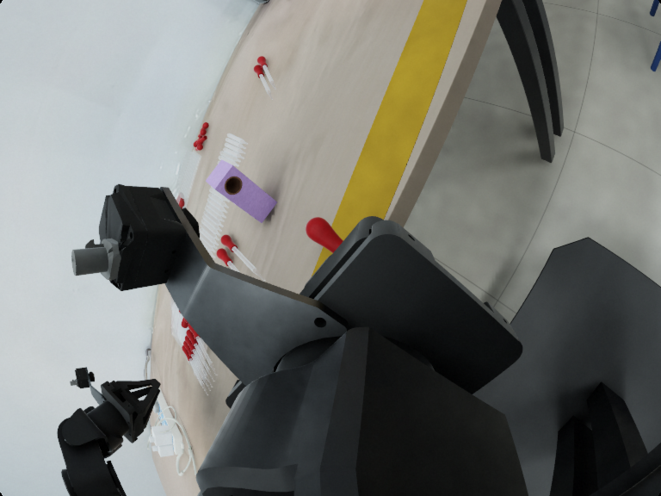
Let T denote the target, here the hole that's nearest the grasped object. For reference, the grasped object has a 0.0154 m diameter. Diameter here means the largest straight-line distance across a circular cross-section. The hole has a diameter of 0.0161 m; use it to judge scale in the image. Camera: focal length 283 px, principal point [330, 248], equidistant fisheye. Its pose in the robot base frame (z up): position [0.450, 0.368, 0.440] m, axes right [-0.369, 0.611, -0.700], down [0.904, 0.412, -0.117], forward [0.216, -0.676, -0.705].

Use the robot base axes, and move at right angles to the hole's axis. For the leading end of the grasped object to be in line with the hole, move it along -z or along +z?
+z
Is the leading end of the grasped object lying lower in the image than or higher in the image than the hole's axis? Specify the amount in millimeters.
higher, 6.1 mm
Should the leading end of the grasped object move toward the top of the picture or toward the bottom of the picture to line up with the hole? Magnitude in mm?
down, 6.1 mm
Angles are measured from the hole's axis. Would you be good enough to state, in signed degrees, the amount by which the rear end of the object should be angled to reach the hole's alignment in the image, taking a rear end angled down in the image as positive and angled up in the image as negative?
-31.1°
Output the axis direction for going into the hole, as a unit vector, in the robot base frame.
[0.00, -1.00, 0.00]
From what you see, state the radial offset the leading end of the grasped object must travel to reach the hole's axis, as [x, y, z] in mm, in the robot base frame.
[8.3, 0.0, 2.7]
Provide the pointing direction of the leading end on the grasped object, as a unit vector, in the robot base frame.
[-0.30, -0.78, 0.55]
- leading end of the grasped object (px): [308, 221]
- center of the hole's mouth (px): [233, 185]
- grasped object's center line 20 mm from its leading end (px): [331, 241]
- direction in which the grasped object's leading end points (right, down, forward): [-0.75, -0.65, 0.08]
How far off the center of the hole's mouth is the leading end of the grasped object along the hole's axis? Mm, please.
Unclear at this size: about 106 to 136 mm. A closer look would help.
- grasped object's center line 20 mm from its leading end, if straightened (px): [327, 233]
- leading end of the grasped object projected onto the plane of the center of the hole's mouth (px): [238, 178]
